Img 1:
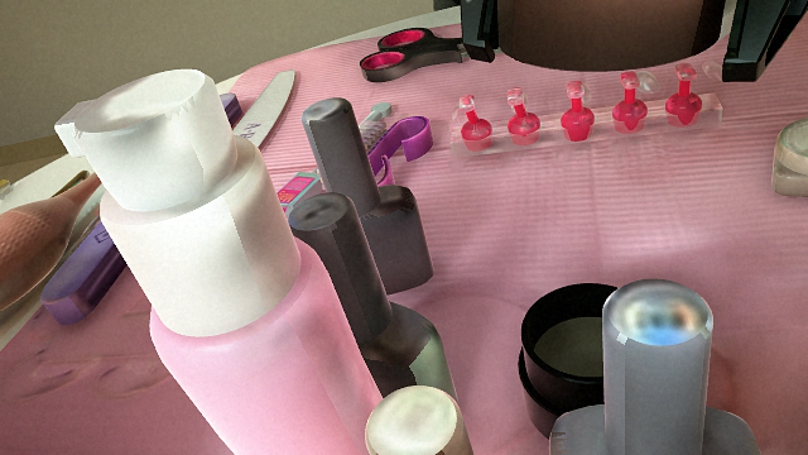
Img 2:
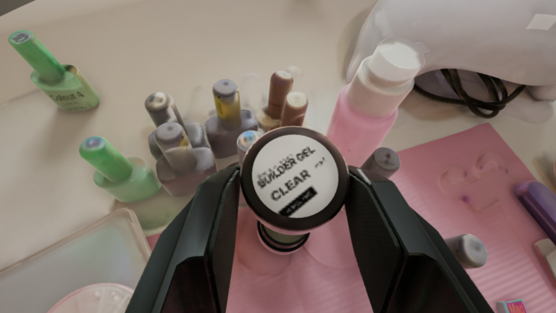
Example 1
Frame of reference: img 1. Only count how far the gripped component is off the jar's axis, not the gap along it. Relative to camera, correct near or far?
Near
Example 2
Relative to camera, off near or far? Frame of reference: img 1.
Far
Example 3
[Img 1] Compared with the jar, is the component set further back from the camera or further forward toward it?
Further back
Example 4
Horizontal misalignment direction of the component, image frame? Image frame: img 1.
right
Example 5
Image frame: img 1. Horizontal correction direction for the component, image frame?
left
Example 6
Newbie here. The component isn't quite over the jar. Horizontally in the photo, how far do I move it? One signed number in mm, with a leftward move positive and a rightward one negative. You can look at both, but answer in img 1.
+6.7 mm
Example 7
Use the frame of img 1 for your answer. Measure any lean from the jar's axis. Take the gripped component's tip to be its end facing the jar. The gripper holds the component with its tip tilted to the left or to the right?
The tip is tilted to the left.
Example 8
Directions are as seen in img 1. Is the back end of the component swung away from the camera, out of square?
Yes
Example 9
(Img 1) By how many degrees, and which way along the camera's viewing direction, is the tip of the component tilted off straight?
5.2° toward the camera
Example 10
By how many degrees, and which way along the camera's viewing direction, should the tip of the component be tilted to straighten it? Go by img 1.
5.2° away from the camera
